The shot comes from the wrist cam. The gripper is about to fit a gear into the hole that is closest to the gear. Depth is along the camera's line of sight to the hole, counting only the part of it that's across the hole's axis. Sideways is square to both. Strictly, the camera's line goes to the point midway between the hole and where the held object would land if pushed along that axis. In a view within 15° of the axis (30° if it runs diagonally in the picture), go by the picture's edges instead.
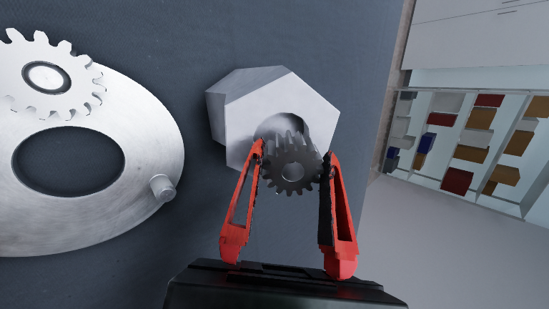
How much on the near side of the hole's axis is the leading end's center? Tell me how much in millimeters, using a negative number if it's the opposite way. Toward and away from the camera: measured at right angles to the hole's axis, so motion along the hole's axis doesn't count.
-12.7
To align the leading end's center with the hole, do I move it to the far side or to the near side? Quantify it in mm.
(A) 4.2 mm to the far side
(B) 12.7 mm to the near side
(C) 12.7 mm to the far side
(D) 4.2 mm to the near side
B
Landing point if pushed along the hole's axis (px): x=288, y=151
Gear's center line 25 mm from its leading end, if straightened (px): x=298, y=175
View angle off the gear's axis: 27°
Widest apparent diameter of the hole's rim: 58 px
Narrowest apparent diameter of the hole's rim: 49 px
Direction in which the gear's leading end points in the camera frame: [-0.01, -0.45, 0.89]
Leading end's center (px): x=289, y=154
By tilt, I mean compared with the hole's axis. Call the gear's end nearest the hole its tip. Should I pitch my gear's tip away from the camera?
No.
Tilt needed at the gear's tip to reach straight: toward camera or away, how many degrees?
Toward, 10°
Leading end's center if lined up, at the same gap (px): x=283, y=143
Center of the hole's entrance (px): x=281, y=140
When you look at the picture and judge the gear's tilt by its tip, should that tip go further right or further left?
The tip should go further left.
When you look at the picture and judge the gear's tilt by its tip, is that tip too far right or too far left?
The tip is too far right.
